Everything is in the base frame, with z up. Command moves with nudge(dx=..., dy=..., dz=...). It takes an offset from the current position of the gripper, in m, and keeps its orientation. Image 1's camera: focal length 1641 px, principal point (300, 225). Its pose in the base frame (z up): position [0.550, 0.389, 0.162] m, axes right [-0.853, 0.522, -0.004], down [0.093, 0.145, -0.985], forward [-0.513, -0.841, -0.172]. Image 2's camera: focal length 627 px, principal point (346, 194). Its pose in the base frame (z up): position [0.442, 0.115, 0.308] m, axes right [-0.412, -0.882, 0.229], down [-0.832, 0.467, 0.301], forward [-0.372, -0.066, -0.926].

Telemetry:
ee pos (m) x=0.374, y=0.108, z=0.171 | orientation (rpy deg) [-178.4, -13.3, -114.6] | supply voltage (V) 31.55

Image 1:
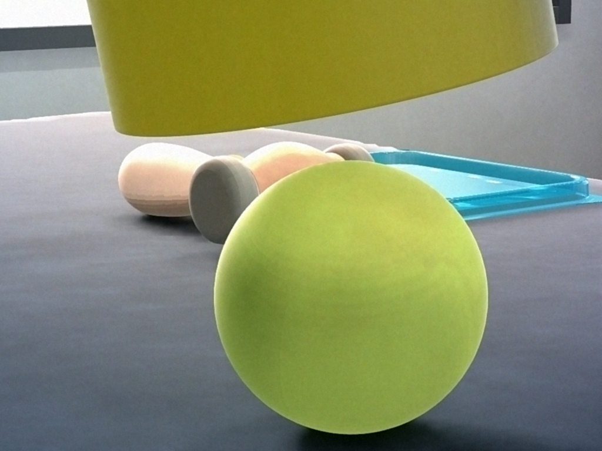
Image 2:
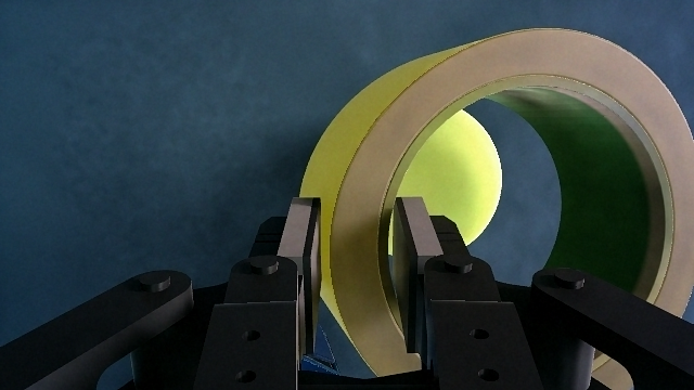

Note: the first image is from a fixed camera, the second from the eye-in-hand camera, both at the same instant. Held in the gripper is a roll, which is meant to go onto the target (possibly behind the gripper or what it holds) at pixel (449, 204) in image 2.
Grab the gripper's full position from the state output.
x=0.374, y=0.108, z=0.171

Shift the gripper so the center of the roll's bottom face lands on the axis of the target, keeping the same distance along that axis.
nudge(dx=-0.006, dy=-0.003, dz=0.000)

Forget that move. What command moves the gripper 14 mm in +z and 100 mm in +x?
nudge(dx=0.100, dy=0.000, dz=0.014)
